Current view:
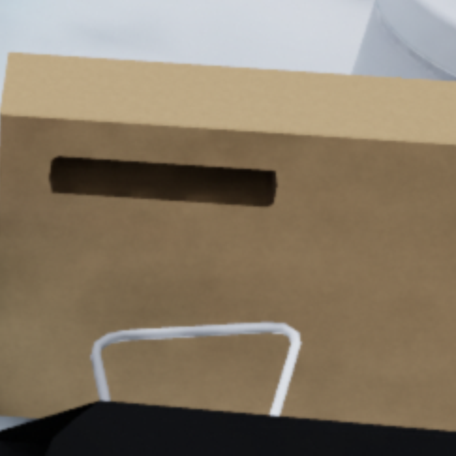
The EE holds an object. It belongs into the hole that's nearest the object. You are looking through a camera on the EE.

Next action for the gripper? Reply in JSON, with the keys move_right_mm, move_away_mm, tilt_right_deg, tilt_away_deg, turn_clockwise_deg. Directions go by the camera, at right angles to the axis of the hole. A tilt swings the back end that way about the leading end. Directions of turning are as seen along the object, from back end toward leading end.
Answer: {"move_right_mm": -5.6, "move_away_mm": -5.6, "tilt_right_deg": 1, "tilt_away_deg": 2, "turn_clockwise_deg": 9}
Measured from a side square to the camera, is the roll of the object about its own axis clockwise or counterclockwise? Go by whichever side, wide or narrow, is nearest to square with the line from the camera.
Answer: Counterclockwise
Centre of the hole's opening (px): (163, 181)
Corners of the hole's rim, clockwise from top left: (50, 155), (279, 170), (274, 207), (48, 192)
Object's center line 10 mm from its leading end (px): (194, 365)
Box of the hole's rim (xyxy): [48, 155, 279, 207]
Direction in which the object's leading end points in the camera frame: [0.06, -0.51, 0.86]
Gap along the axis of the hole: 33 mm
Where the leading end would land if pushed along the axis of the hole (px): (196, 211)
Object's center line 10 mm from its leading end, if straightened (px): (196, 367)
